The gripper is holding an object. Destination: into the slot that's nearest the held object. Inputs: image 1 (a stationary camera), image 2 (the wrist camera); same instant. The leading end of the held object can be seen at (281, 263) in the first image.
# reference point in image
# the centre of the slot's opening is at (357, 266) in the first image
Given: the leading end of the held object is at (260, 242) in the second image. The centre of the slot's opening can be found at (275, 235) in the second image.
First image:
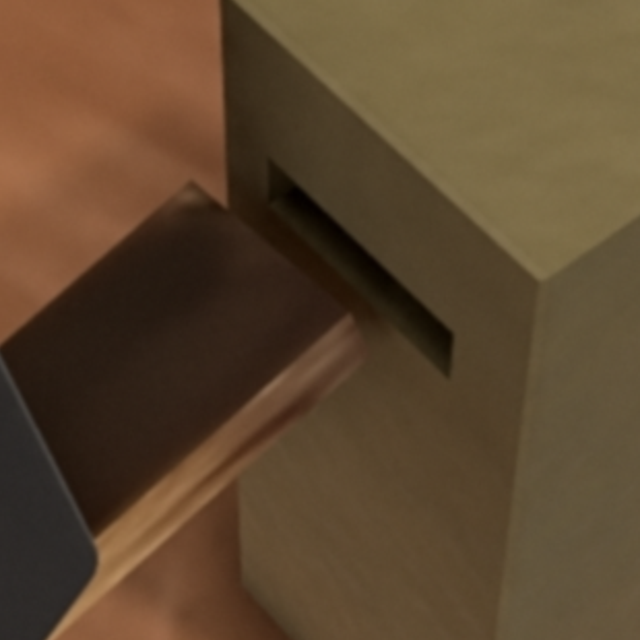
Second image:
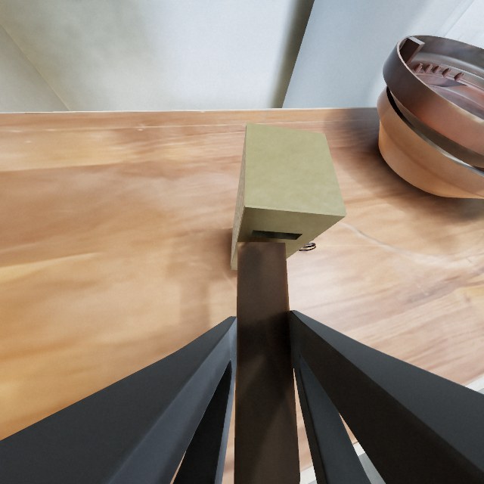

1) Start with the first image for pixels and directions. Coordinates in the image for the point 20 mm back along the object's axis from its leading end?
(93, 427)
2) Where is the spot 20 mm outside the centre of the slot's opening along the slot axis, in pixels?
(152, 405)
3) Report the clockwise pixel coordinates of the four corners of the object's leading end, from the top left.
(191, 179), (355, 307), (376, 351), (214, 222)
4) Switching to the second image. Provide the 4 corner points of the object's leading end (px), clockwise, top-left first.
(237, 241), (285, 241), (283, 243), (239, 244)
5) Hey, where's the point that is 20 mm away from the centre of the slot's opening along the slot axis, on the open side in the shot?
(278, 281)
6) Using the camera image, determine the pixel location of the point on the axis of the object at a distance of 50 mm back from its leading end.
(263, 368)
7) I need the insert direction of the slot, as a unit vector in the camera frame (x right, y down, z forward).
[0.03, -0.92, 0.38]
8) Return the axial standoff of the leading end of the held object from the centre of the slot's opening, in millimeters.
2.7 mm
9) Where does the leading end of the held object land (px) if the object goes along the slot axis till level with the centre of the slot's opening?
(260, 237)
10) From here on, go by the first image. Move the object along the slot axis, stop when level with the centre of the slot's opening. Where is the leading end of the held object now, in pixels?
(308, 245)
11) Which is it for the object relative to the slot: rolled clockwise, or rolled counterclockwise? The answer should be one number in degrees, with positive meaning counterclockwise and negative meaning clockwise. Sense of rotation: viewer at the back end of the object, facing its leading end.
12
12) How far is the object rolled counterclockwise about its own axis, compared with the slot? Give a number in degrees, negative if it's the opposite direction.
12
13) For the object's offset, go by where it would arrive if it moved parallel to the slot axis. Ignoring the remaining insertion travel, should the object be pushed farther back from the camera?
No.
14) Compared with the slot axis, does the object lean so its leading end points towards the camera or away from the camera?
towards
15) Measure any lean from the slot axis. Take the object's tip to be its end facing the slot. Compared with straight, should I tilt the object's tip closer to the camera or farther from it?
Farther from the camera.
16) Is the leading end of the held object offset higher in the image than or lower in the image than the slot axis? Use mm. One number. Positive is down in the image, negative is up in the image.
-3.5
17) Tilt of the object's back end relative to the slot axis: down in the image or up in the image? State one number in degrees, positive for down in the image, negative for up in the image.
7
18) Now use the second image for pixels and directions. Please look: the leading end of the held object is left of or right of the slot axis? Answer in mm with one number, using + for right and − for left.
-6.7
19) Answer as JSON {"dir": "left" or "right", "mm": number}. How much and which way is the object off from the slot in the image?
{"dir": "left", "mm": 6.7}
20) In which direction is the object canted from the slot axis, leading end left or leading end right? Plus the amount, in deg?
right, 1 degree
